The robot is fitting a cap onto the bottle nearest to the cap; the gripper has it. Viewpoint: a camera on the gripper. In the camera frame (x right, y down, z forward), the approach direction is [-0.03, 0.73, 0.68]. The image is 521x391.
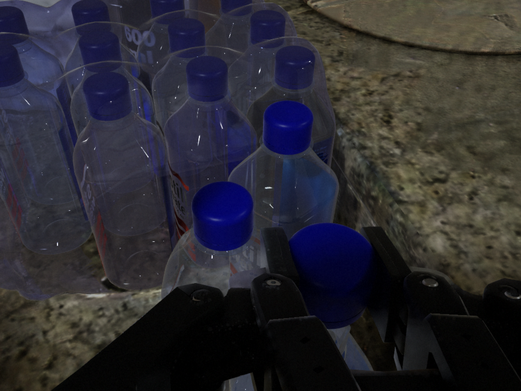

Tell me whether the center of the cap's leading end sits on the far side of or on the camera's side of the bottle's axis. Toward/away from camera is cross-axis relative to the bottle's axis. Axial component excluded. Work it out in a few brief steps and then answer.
Lower end at [324, 291], bottle at [318, 321]
Gap along the axis ≈ 23.2 mm
Pushed straight on, it lands at [316, 329]
Its miss has a component of 7.6 px towards the camera
Scale that way ≈ 2.32 px/mm
Offset = 7.6 / 2.32 = 3.3 mm
Final answer: camera's side
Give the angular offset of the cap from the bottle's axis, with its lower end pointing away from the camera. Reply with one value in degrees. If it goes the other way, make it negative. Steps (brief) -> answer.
If it were straight, the cap would be seen about 37° from end-on
It's seen about 37° from end-on
Its rear end leans 37 - 37 = 0°
Final answer: 0
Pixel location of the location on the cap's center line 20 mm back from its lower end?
[331, 252]
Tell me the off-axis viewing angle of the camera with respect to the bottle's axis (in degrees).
34°
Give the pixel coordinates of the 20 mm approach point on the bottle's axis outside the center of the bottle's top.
[324, 289]
